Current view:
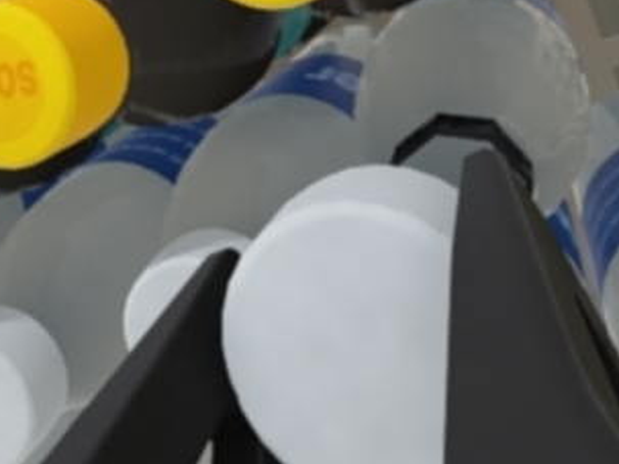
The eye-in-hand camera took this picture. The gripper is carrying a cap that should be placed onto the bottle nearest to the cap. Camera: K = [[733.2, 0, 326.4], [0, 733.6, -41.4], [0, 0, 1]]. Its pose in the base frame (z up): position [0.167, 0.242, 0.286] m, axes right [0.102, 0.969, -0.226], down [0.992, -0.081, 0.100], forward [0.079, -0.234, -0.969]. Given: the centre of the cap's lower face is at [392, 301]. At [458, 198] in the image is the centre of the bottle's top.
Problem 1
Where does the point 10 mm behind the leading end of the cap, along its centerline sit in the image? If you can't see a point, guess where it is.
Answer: [367, 351]
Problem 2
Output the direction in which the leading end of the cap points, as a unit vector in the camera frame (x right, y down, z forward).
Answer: [0.32, -0.04, 0.95]
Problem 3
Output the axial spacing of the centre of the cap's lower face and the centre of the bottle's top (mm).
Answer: 44
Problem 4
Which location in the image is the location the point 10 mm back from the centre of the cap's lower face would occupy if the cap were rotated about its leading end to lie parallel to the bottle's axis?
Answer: [377, 360]
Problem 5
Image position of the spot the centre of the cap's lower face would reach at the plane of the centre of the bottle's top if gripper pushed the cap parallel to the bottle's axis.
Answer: [429, 154]
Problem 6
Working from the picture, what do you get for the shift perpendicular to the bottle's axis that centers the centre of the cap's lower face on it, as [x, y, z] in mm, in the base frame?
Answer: [7.6, 4.1, 0.0]
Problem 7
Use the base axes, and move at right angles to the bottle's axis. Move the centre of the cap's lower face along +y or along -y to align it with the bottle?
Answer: +y
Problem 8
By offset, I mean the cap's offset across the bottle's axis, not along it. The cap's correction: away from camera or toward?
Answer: Away from the camera.
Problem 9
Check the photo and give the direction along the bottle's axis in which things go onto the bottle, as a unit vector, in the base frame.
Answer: [0.00, 0.00, -1.00]
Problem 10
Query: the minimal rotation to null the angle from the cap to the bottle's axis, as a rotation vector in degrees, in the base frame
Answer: [-6, 4, 0]
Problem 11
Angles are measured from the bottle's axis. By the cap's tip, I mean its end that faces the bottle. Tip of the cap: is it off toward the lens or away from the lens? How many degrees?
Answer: Away from the lens, 3°
